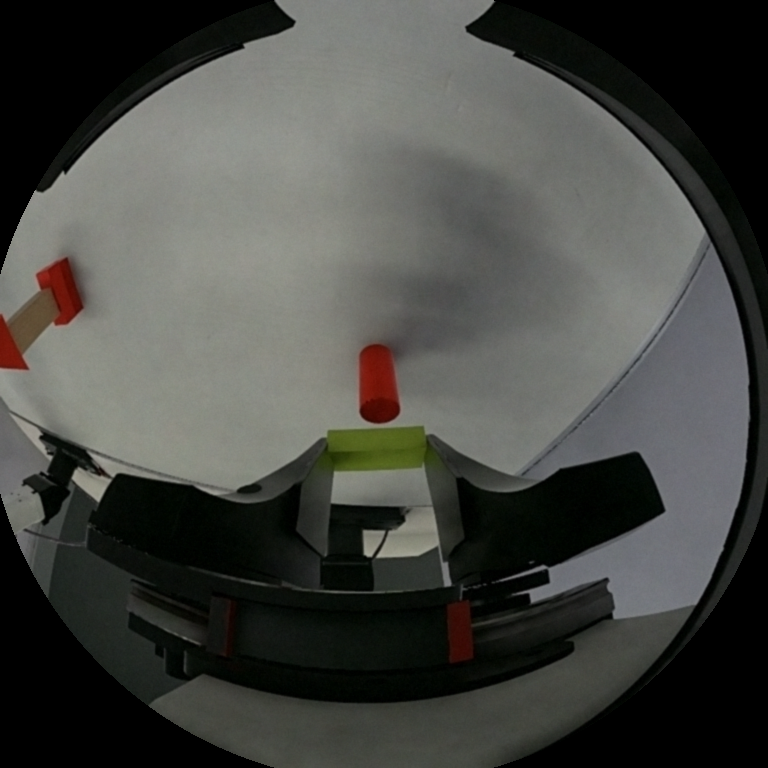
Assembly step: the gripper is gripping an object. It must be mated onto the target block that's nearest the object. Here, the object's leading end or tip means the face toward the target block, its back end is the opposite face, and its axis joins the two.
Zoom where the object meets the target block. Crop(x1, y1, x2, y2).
crop(280, 350, 430, 500)
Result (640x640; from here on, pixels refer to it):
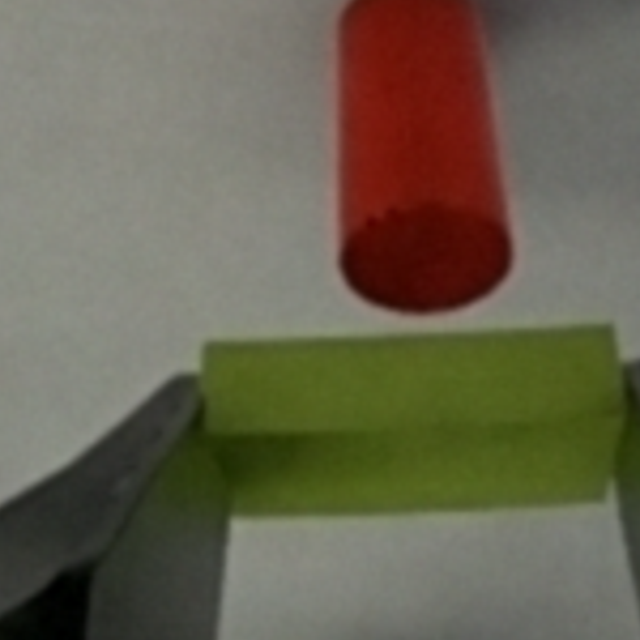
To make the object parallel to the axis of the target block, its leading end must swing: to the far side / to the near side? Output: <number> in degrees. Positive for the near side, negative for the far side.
-4
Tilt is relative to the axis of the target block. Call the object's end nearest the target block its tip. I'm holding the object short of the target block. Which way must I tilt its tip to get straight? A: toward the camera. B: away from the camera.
B
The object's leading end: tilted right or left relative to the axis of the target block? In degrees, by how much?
1 deg right
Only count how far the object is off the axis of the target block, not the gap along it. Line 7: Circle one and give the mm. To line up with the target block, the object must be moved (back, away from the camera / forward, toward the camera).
Forward, toward the camera, 2 mm
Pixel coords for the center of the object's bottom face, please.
(411, 384)
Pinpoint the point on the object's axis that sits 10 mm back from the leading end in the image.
(414, 453)
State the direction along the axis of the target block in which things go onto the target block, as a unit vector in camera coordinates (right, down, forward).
[-0.07, -0.70, 0.71]
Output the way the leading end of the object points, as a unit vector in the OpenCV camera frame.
[-0.05, -0.75, 0.66]
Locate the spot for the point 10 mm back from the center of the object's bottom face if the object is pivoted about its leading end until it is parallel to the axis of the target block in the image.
(416, 450)
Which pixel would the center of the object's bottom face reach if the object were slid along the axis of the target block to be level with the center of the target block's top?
(404, 273)
